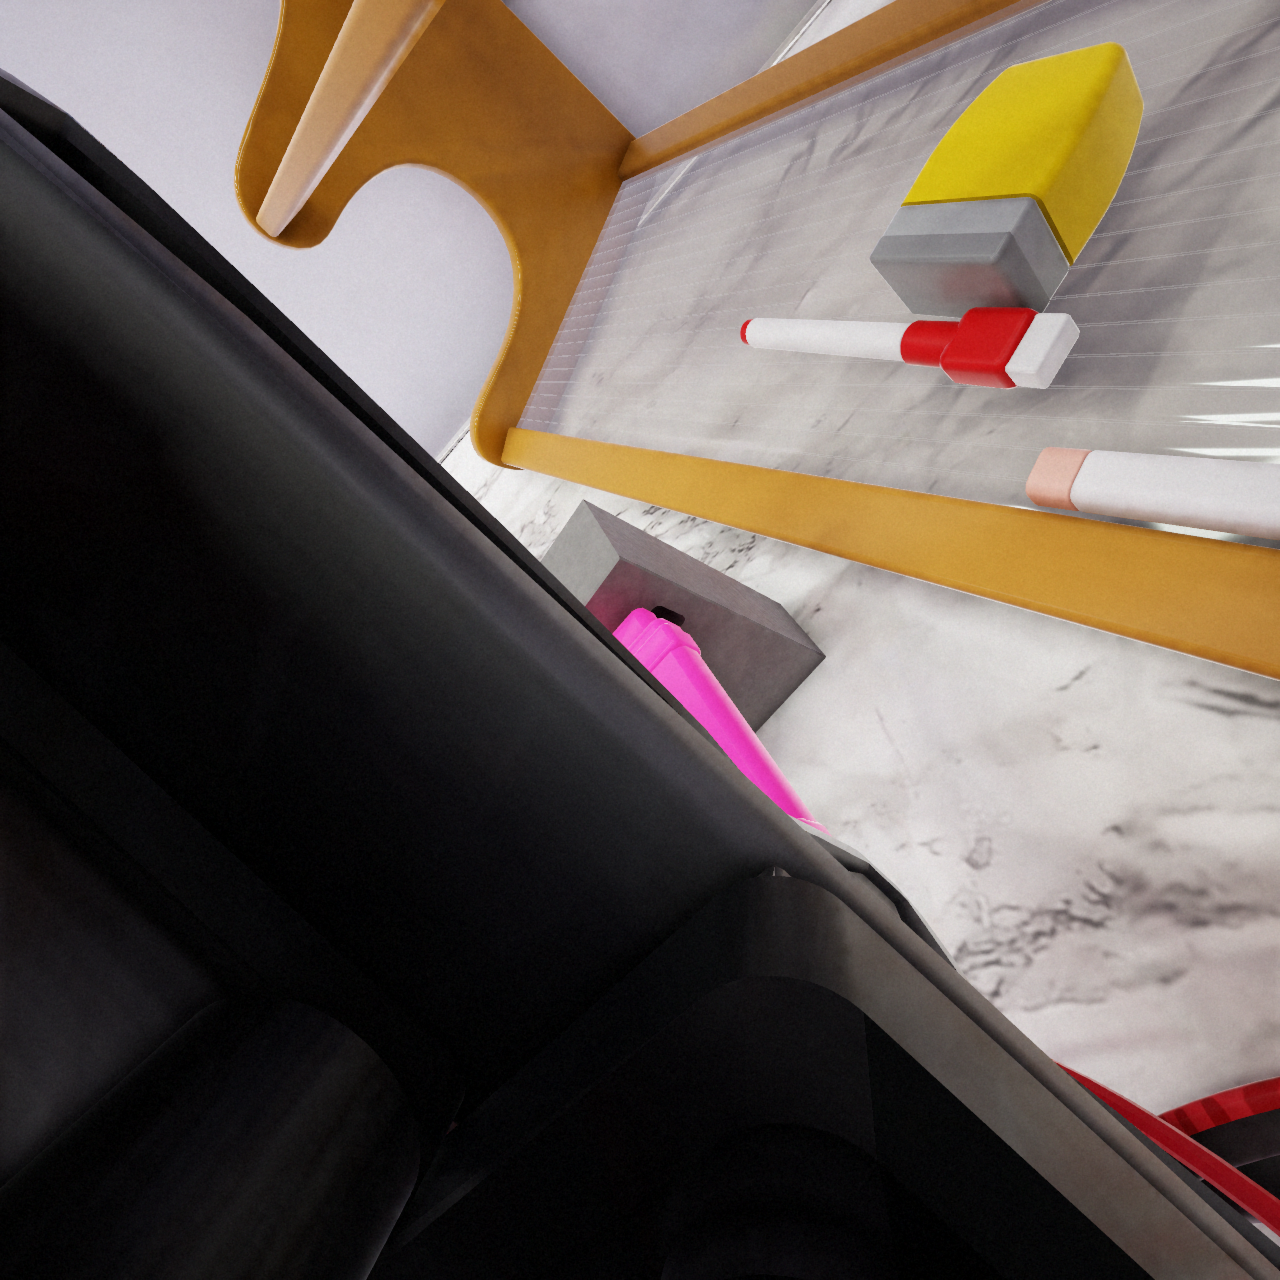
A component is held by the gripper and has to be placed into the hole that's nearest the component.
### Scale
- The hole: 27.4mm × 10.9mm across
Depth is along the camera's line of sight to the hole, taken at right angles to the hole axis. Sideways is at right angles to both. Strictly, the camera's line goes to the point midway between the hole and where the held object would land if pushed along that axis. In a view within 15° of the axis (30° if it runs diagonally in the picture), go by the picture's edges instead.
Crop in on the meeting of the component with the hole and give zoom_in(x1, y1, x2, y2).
zoom_in(520, 480, 750, 710)
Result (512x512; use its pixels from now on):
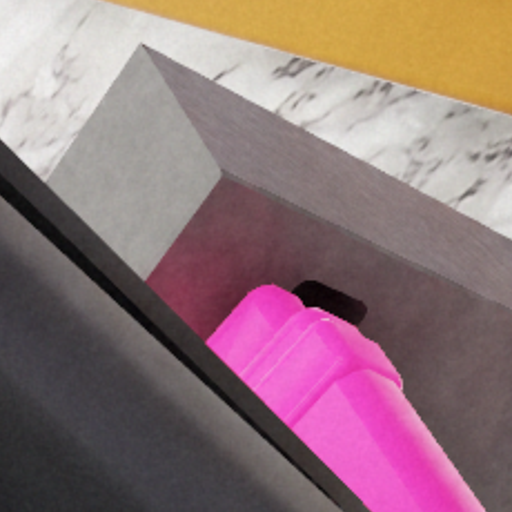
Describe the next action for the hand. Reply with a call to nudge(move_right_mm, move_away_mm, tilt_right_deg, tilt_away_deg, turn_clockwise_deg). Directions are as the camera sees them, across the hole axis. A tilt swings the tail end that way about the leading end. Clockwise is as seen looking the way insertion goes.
nudge(2.1, 9.8, -2, -4, -5)
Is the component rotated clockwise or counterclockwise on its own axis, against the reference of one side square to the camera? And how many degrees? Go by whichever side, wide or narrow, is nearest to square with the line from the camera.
counterclockwise, 25 degrees
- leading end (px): [224, 342]
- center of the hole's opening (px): [267, 381]
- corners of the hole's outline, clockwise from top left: [304, 275], [373, 306], [235, 477], [164, 454]
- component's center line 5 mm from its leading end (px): [242, 371]
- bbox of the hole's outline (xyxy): [164, 275, 373, 477]
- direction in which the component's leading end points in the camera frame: [-0.40, -0.63, 0.66]
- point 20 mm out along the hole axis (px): [335, 500]
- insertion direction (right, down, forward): [-0.35, -0.61, 0.71]
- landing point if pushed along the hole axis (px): [221, 336]
